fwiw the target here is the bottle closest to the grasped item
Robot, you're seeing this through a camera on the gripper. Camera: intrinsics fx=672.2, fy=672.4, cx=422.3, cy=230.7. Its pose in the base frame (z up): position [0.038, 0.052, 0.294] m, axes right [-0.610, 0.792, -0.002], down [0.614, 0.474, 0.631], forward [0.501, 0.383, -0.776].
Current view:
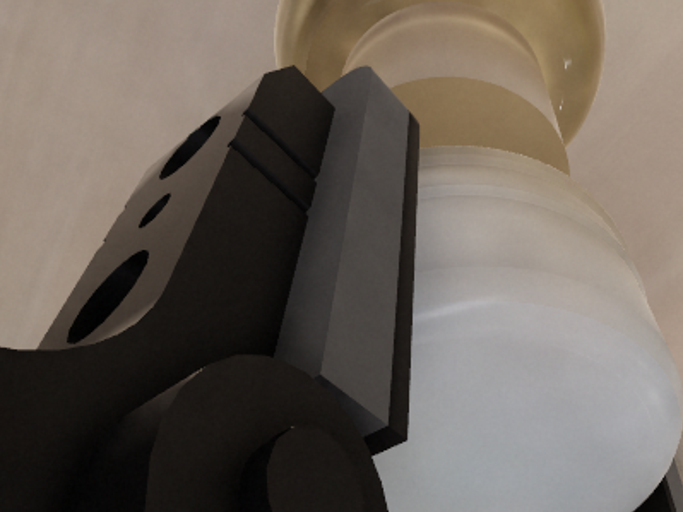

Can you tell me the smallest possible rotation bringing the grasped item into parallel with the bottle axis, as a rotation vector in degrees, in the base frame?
[0, 5, 0]

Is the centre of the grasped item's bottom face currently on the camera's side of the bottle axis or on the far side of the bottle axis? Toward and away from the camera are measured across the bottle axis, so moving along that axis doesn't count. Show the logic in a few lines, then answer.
Leading end at [445, 307], bottle at [444, 190]
Gap along the axis ≈ 24.8 mm
Pushed straight on, it lands at [441, 180]
Its miss has a component of 10.0 px towards the camera
Scale that way ≈ 5.79 px/mm
Offset = 10.0 / 5.79 = 1.7 mm
Final answer: camera's side

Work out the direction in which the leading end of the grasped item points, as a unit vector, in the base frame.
[0.09, -0.01, -1.00]

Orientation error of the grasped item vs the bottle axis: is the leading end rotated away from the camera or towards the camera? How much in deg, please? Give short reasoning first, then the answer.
If it were straight, the grasped item would be seen about 46° from end-on
It's seen about 42° from end-on
Its tail end leans 46 - 42 = 4° towards the camera, so its leading end points away from the camera
Final answer: 4° away

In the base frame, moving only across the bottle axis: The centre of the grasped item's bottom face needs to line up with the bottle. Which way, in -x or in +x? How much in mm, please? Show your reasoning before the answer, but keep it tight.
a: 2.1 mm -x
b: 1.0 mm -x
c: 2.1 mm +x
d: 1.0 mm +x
Move right ≈ 0.5 mm, along [-0.65, 0.76, 0.00]
Move away from the camera ≈ 1.7 mm, along [0.76, 0.65, 0.00]
x: 0.5 × -0.65 + 1.7 × 0.76 = 1.0 mm
Final answer: d

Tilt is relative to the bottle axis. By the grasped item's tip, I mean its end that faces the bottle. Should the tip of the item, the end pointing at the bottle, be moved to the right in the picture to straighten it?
Yes

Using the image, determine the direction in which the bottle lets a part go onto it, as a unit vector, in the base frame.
[0.00, 0.00, -1.00]
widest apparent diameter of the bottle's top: 249 px
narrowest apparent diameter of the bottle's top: 203 px
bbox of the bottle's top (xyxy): [321, 76, 569, 281]
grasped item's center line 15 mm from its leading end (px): [459, 414]
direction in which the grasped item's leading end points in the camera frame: [-0.06, -0.58, 0.82]
